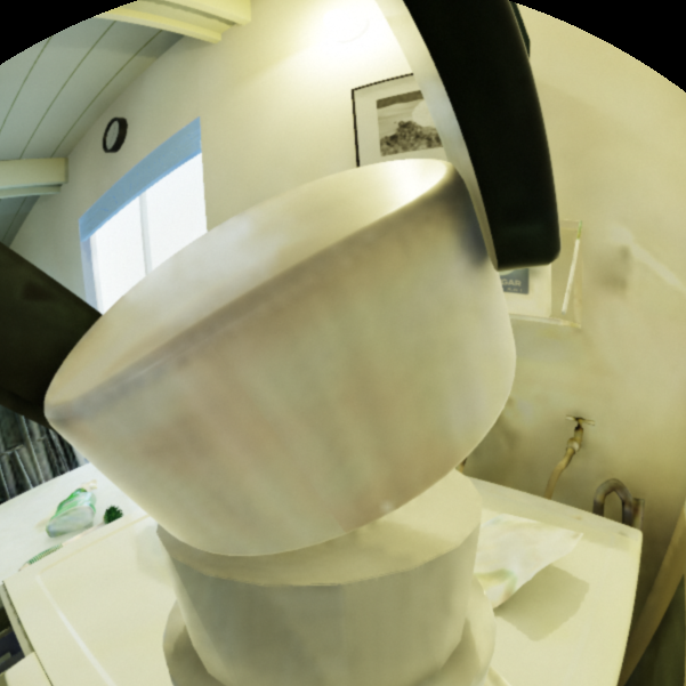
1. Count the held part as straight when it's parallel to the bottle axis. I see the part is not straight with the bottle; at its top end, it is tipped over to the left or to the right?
It is tipped to the left.
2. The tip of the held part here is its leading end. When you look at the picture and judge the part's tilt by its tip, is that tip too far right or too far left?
The tip is too far right.
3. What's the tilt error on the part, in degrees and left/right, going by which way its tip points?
22° right
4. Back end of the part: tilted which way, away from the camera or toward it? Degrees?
Toward the camera, 25°
